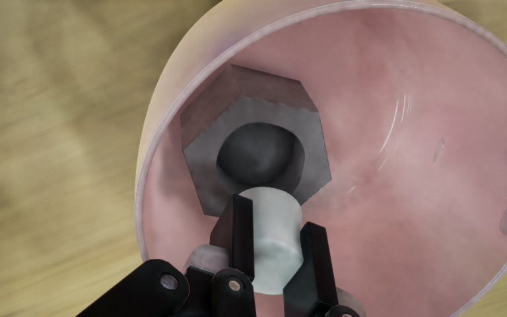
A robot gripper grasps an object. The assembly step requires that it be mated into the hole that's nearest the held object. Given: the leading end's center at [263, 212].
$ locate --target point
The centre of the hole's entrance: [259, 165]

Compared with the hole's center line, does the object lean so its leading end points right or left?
Right

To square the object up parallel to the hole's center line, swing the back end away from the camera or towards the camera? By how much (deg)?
Towards, 8 degrees

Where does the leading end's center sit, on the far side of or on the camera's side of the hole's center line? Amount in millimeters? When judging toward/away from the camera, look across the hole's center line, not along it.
Far side, 16.3 mm

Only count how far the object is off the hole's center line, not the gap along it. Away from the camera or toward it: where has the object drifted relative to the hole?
Away from it

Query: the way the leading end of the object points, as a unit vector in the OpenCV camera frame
[0.03, -0.62, 0.78]

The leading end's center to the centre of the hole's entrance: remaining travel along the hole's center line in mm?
6.4 mm

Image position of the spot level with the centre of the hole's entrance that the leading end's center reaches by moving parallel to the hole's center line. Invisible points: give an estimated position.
[261, 203]

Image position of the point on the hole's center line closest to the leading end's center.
[262, 174]
